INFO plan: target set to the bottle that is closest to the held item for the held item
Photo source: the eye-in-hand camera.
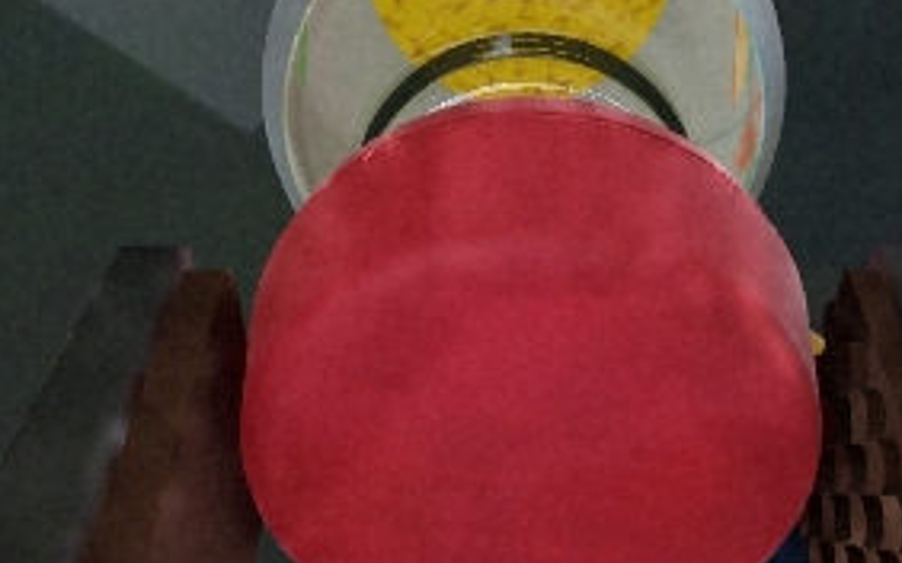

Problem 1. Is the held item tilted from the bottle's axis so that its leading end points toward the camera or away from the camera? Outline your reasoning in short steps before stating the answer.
Leading end at [527, 310]
10 mm back along its center line: [529, 397]
If it were straight, that would be at [529, 379]
The difference has a component of 18.6 px away from the camera
At about 12.35 px/mm, that's 18.6 / 12.35 = 1.5 mm
Its tail end leans asin(1.5 / 10) = 9° that way, so its leading end points toward the camera
=> Toward

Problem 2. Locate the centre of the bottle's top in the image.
[526, 245]

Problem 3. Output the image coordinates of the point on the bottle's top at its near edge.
[522, 72]

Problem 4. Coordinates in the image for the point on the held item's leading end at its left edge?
[283, 314]

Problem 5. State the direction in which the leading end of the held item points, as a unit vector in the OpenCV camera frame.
[0.01, -0.59, 0.81]

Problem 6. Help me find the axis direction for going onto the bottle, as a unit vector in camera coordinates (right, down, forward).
[0.01, -0.46, 0.89]

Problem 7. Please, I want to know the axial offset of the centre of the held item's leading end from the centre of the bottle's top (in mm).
11.0 mm

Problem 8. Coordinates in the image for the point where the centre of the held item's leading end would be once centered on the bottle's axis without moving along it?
[527, 306]

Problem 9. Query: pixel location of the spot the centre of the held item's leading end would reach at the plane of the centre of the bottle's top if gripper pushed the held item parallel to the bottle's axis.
[526, 248]
